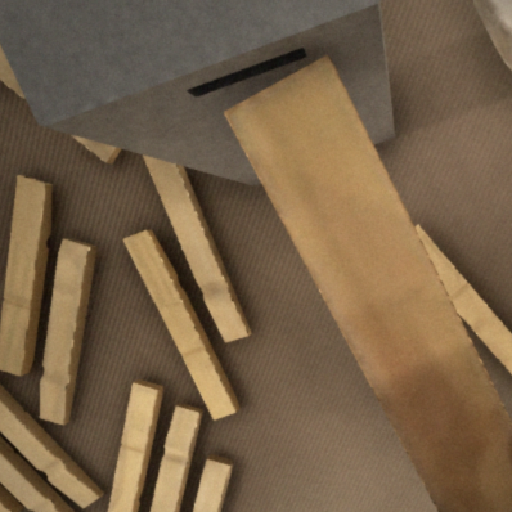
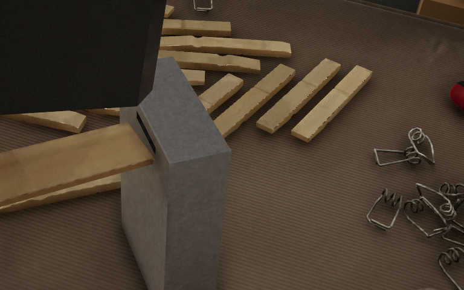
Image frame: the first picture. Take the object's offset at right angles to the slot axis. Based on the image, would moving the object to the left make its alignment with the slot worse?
No

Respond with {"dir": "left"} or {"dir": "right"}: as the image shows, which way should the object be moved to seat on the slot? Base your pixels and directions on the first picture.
{"dir": "left"}

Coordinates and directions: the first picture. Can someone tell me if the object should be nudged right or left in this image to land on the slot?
It should be nudged left.

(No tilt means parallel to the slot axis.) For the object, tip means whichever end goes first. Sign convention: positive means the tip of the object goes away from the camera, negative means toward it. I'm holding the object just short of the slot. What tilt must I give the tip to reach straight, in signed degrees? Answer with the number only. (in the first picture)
-6

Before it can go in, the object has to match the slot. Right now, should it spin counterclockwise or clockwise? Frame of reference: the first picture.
counterclockwise

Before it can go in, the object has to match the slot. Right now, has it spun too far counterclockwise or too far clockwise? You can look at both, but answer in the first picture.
clockwise

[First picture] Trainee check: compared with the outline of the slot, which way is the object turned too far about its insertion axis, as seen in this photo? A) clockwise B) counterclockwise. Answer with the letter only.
A

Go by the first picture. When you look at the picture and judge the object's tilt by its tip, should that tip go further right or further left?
The tip should go further right.

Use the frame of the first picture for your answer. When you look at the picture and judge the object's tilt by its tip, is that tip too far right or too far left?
The tip is too far left.
